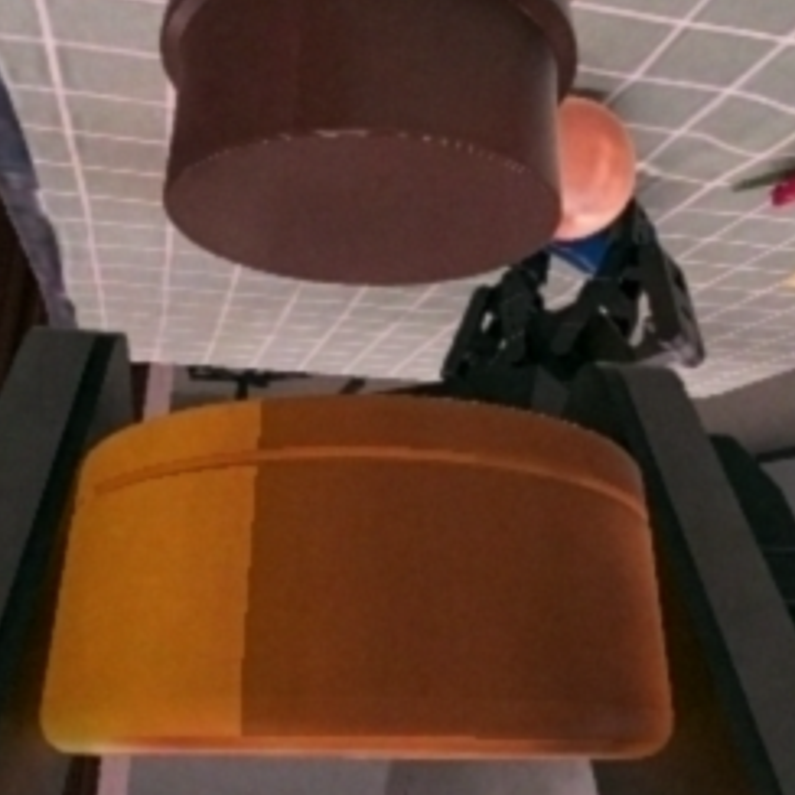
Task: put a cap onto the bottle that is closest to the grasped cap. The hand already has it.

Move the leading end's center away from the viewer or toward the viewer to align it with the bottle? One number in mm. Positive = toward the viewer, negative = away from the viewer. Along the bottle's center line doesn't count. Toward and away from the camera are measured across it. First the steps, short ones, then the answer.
Leading end at [362, 491], bottle at [363, 228]
Gap along the axis ≈ 22.5 mm
Pushed straight on, it lands at [369, 212]
Its miss has a component of 16.2 px toward the viewer
Scale that way ≈ 4.54 px/mm
Offset = 16.2 / 4.54 = 3.6 mm
=> -3.6
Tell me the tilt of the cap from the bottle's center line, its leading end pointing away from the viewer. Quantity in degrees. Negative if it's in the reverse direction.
10
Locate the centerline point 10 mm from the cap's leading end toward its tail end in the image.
[360, 641]
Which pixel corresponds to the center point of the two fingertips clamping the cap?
[352, 467]
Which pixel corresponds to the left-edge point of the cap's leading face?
[91, 487]
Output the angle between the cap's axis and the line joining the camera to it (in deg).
75
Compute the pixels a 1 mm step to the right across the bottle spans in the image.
11.4
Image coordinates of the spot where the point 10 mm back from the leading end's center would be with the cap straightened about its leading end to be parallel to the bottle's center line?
[358, 641]
